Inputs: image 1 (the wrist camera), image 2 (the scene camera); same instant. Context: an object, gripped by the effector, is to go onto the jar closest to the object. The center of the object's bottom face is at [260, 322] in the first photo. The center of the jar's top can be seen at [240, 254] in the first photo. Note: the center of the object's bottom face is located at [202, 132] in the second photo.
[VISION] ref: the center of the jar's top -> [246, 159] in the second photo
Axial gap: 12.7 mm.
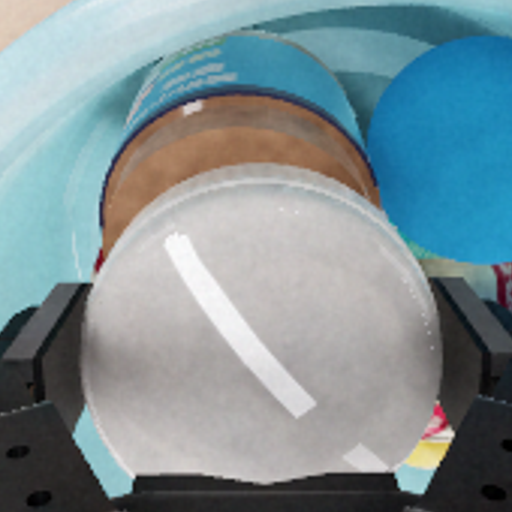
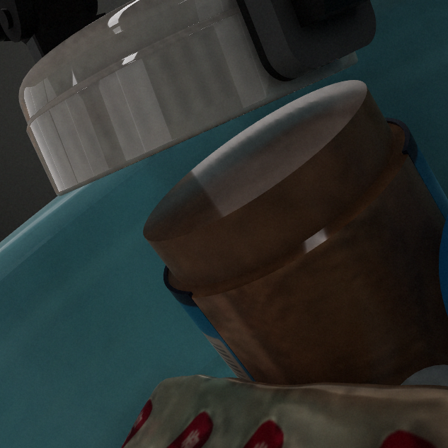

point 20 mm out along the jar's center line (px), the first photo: [240, 309]
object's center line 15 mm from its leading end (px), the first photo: [260, 353]
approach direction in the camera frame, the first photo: [-0.01, -0.45, 0.89]
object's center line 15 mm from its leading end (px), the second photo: [175, 67]
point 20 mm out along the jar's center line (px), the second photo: [199, 88]
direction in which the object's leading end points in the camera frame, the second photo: [0.40, 0.90, 0.19]
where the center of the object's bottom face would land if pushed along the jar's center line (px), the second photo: [234, 178]
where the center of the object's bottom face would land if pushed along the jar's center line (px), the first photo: [258, 287]
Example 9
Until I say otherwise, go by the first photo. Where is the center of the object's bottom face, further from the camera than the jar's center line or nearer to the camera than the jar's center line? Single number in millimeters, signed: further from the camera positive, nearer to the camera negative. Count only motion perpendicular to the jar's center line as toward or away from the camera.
9
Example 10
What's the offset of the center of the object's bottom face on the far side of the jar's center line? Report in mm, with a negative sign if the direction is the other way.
9
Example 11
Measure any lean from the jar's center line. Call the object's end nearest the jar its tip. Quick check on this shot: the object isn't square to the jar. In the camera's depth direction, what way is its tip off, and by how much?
Away from the camera, 15°
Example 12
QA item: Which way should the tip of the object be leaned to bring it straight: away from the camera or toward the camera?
The tip should be leaned 15° toward the camera.
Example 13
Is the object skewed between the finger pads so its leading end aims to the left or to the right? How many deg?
0°
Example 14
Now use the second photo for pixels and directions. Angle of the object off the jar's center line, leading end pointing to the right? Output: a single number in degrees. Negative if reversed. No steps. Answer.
-12
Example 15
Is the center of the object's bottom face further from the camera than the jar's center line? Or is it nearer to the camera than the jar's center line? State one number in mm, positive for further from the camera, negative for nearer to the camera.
-9
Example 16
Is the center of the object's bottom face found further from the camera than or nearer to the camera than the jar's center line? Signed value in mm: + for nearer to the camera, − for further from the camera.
9
